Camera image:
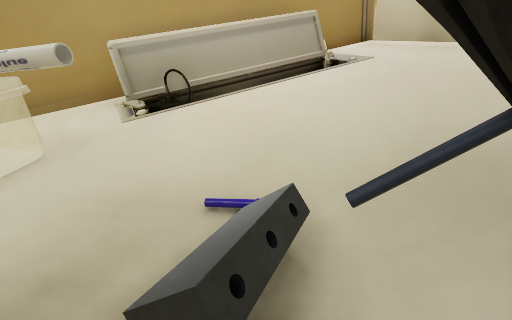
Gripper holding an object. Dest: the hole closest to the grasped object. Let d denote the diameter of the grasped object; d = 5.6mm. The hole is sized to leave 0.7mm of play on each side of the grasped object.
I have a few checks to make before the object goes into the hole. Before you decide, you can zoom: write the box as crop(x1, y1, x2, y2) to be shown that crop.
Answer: crop(210, 50, 480, 320)
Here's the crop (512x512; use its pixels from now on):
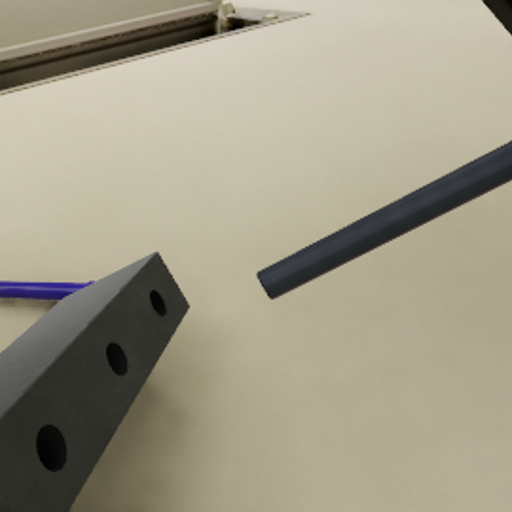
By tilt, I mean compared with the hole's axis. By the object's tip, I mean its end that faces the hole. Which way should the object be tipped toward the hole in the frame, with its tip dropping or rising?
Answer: rising
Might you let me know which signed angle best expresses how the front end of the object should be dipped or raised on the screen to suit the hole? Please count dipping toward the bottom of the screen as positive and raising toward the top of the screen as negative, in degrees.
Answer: -4°
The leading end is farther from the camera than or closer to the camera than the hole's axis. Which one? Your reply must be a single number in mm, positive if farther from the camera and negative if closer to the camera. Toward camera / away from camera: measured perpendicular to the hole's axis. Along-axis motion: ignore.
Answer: +3
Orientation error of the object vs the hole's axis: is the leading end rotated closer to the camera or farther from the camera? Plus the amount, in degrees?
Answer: 14 degrees closer
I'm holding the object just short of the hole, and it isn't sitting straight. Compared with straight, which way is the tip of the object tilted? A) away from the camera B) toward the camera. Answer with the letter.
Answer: B
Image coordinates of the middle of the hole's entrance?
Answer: [117, 358]
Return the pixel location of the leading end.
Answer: [263, 286]
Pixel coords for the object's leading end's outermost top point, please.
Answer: [255, 273]
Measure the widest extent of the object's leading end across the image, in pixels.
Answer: 32
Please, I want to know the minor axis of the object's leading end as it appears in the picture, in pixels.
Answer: 1
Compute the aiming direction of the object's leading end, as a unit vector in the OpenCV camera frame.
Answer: [-0.83, 0.50, 0.24]
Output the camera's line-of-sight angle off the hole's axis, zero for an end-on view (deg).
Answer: 58
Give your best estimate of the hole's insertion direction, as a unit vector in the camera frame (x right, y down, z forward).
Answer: [-0.76, 0.45, 0.47]
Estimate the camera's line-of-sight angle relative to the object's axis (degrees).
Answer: 88
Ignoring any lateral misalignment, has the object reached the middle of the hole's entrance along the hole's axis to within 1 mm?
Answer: no
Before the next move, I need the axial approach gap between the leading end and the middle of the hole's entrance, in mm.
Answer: 33
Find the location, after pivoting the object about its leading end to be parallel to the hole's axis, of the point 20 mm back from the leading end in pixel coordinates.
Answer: [374, 240]
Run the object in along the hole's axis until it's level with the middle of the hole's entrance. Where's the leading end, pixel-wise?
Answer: [121, 346]
